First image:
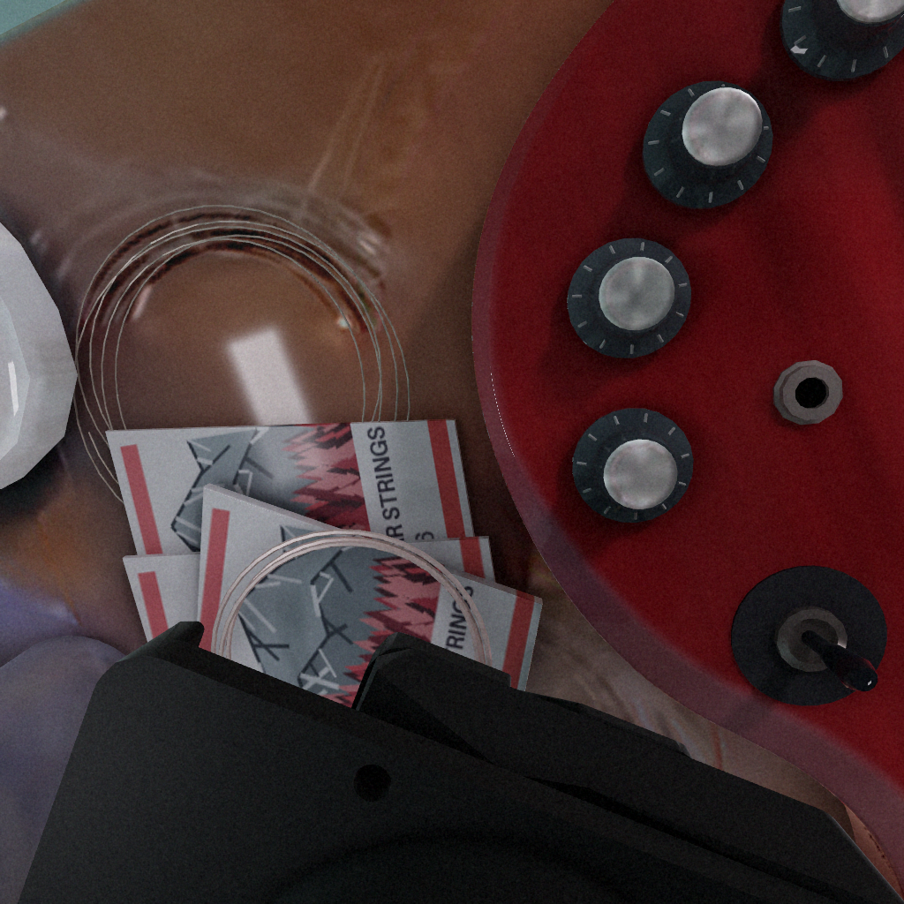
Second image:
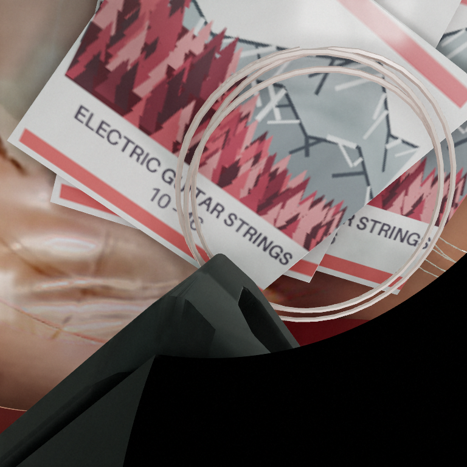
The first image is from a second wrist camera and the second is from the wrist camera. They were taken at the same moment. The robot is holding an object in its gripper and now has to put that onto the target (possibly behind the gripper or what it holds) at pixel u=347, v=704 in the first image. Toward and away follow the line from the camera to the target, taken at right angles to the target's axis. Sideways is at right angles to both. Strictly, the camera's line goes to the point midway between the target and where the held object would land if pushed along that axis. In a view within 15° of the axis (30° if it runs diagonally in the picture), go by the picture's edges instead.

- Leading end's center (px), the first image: (346, 664)
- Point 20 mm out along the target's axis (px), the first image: (330, 743)
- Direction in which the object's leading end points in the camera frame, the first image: [0.09, -0.15, 0.98]
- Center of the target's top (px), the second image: (238, 119)
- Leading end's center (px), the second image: (312, 194)
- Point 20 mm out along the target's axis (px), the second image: (235, 124)
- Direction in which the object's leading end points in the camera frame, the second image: [0.03, -0.35, 0.93]
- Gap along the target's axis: 25.4 mm
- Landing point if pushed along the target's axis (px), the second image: (300, 174)
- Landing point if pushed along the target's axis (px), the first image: (366, 623)
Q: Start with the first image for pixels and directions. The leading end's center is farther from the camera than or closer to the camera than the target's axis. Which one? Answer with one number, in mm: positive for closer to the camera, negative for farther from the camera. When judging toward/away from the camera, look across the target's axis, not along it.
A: 25.2
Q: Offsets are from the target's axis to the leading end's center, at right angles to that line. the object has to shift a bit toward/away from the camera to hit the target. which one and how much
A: away, 25.2 mm
